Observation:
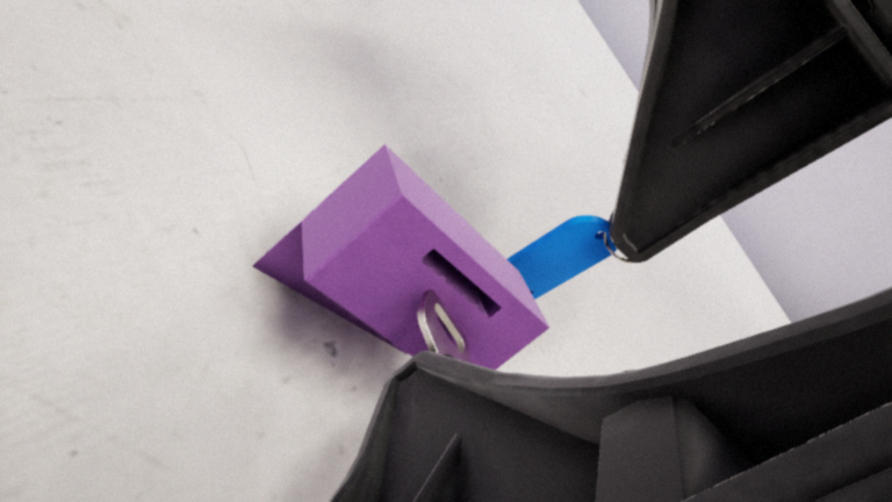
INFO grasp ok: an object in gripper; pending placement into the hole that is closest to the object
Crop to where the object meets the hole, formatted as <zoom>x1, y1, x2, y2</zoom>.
<zoom>360, 200, 570, 410</zoom>
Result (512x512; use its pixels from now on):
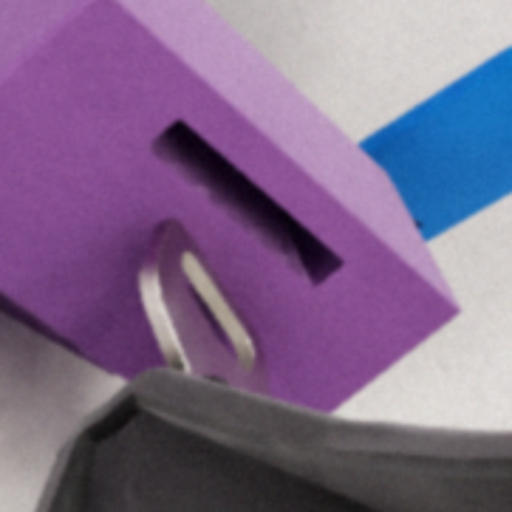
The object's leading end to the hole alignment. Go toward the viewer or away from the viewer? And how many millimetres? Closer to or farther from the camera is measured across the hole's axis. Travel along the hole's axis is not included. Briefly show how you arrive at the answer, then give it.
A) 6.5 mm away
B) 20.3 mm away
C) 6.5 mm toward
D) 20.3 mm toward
Leading end at [212, 280], hole at [250, 207]
Gap along the axis ≈ 1.3 mm
Pushed straight in, it lands at [209, 273]
Its miss has a component of 47.6 px away from the viewer
Scale that way ≈ 7.32 px/mm
Offset = 47.6 / 7.32 = 6.5 mm
=> C
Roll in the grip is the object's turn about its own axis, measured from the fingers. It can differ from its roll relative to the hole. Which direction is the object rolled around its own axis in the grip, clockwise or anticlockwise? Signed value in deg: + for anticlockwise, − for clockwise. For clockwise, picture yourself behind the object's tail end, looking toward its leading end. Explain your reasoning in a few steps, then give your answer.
Across its leading end, its midline runs from [204, 283] to [220, 277]
Square in the fingers, that would run from [206, 285] to [219, 275]
So it's rolled about 15° clockwise
=> -15
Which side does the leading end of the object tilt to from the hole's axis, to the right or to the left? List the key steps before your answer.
Leading end at [212, 280]
10 mm back along its center line: [210, 344]
If it were straight, that would be at [233, 341]
The difference has a component of 22.4 px to the left
At about 9.91 px/mm, that's 22.4 / 9.91 = 2.3 mm
Its tail end leans asin(2.3 / 10) = 13° that way, so its leading end points to the right
=> right
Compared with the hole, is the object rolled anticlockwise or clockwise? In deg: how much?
clockwise, 12°
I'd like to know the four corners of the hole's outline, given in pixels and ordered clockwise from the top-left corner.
[145, 146], [179, 117], [345, 263], [314, 288]
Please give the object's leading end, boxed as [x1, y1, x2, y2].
[157, 208, 264, 348]
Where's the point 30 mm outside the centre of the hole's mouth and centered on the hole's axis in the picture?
[329, 403]
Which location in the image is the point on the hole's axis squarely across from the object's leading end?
[252, 214]
